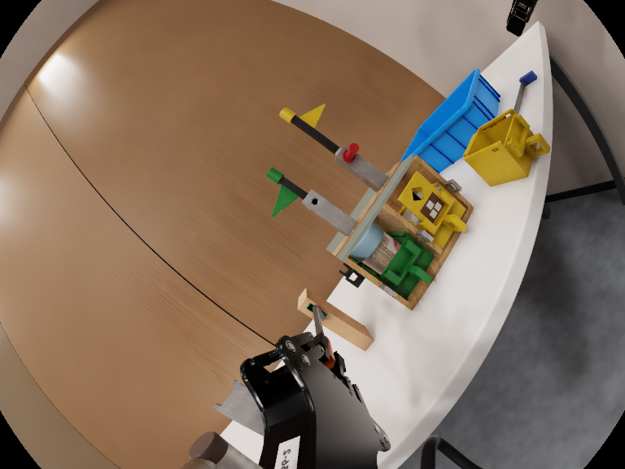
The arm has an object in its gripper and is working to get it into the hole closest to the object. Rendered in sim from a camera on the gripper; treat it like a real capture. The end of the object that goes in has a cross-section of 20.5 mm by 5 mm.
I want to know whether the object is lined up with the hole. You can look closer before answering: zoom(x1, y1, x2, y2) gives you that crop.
zoom(290, 270, 390, 370)
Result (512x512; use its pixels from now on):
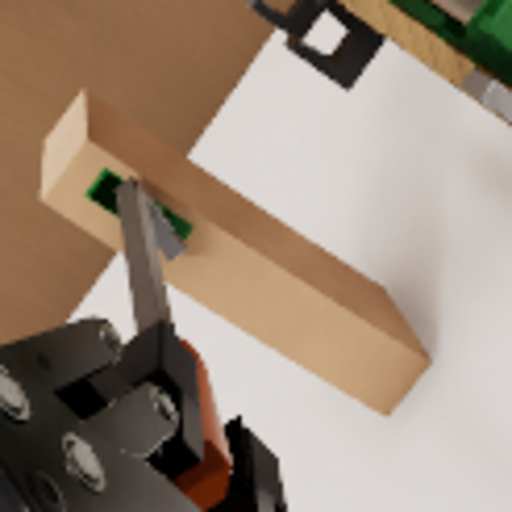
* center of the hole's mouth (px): (139, 211)
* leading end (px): (150, 215)
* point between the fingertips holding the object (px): (168, 403)
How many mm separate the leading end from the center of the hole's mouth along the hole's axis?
Hard to tell at this size: about 0 to 14 mm. A closer look would help.
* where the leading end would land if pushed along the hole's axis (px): (149, 212)
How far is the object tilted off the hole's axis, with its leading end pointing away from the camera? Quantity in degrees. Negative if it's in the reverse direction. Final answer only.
+1
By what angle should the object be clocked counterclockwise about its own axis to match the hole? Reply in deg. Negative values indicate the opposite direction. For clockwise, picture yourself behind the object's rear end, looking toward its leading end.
+18
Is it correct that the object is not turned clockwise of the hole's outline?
No
